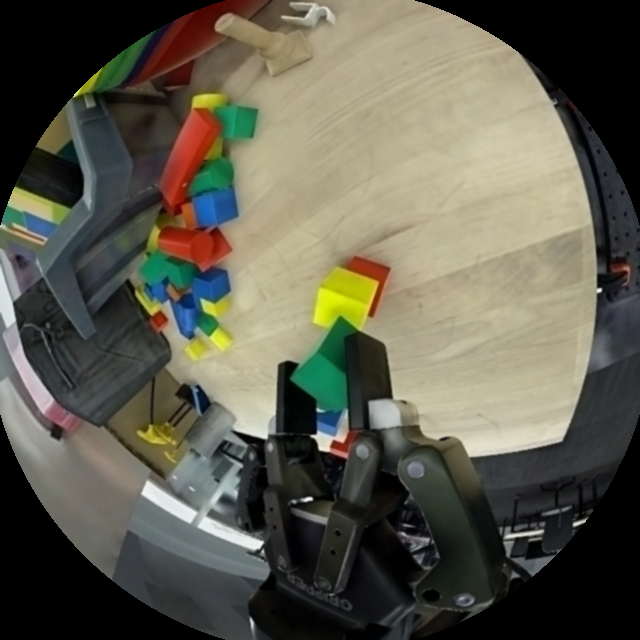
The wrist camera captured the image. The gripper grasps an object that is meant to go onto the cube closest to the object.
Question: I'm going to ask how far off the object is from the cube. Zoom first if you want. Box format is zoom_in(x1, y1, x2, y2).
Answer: zoom_in(270, 270, 440, 440)
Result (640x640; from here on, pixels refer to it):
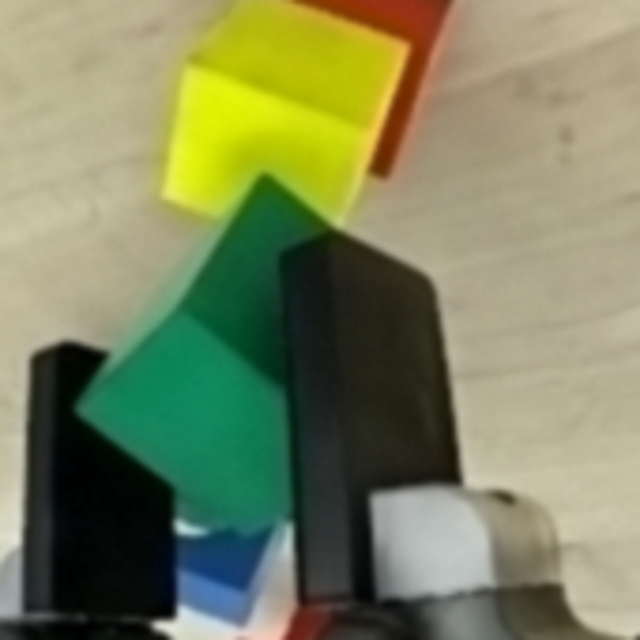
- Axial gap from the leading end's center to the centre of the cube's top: 17.8 mm
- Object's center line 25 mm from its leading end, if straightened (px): x=223, y=422
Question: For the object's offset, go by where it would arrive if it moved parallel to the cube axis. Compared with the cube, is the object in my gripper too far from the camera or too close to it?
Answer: It's too far from the camera.
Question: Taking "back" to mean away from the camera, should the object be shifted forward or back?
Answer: forward
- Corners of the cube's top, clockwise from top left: x=181, y=60, x=371, y=132, x=324, y=266, x=160, y=199
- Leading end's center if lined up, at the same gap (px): x=212, y=238
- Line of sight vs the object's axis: 44°
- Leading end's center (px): x=289, y=291
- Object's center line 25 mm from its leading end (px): x=227, y=415
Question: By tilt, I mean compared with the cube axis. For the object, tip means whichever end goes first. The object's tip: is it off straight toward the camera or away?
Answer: Away, by 4°.
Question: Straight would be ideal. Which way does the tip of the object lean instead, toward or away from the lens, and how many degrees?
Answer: Away from the lens, 4°
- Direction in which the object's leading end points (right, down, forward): [0.39, -0.53, 0.75]
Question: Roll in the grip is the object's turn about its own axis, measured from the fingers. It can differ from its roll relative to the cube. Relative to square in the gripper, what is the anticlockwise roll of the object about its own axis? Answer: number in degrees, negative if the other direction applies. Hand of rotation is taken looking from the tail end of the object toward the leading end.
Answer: 17
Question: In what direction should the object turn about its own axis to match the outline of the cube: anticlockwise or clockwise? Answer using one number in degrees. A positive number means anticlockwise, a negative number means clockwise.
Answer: 22
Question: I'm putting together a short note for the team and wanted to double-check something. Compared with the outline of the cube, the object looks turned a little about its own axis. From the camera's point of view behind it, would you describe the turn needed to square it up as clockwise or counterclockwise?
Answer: Counterclockwise
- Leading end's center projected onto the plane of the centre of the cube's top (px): x=326, y=216
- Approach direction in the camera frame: [0.41, -0.58, 0.71]
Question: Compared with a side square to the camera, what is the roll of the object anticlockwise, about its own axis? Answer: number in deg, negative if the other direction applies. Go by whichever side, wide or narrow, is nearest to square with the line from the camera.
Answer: -17
